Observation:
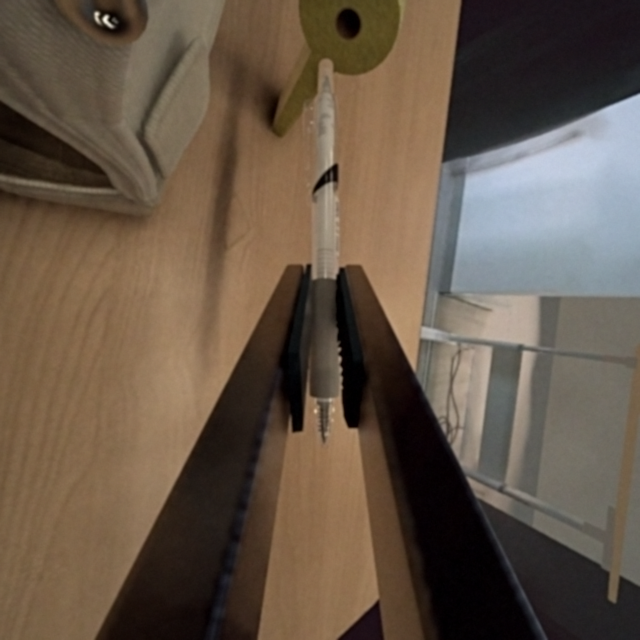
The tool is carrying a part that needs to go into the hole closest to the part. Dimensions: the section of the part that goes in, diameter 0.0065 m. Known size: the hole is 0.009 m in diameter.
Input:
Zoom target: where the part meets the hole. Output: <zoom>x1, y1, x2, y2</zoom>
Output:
<zoom>260, 0, 440, 180</zoom>
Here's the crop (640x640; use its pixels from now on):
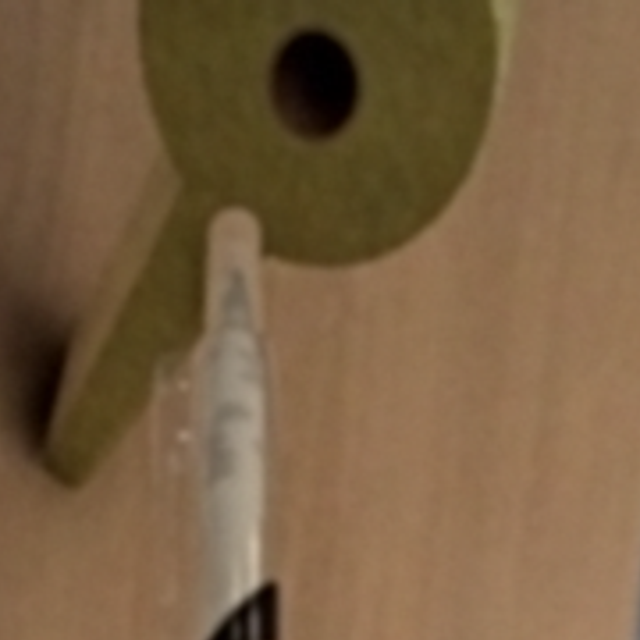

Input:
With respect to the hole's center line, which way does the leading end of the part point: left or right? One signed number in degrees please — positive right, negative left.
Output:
-12

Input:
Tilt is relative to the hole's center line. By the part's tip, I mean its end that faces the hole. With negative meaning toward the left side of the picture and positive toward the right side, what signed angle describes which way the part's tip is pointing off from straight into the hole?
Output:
-12°

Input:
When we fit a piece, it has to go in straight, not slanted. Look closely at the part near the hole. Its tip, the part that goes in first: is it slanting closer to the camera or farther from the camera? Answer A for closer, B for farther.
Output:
B

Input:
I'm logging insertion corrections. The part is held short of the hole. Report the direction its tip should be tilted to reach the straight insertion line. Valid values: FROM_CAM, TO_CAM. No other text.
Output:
TO_CAM

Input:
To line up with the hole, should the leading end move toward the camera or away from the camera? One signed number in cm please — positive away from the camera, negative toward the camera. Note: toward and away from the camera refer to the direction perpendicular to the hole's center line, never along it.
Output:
-0.92

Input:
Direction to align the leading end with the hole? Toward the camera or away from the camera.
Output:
toward

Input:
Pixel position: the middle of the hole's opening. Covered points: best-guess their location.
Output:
[314, 86]

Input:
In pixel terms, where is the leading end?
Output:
[234, 232]

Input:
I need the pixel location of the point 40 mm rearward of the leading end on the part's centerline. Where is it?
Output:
[233, 566]

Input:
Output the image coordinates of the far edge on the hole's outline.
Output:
[302, 133]

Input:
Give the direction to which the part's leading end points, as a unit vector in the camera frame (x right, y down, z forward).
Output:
[0.00, -1.00, 0.09]

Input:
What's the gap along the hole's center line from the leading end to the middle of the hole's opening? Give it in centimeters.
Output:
0.90 cm

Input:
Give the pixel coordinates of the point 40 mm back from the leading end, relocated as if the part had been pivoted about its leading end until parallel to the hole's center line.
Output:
[155, 561]

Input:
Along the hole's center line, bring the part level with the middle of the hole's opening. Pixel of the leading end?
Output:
[251, 161]
